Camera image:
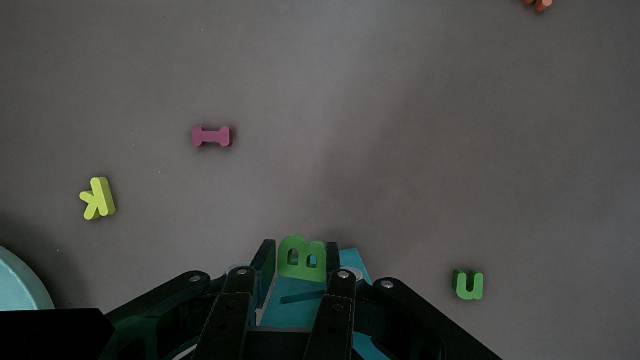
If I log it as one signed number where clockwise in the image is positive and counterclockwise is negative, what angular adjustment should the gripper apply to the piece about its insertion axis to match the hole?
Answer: -13°

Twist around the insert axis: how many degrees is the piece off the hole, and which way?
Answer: 13°, clockwise

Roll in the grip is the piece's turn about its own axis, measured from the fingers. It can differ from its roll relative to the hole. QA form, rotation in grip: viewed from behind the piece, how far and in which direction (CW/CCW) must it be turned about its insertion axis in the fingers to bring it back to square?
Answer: 13° CCW

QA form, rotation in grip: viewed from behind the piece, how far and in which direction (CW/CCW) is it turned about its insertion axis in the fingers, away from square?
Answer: 13° CW

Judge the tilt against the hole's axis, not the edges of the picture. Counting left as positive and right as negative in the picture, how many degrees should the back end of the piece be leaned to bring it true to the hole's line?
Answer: 15°

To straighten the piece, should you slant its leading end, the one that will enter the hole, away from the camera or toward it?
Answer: away

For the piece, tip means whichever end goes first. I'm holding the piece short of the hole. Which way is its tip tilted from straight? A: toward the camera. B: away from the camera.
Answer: A
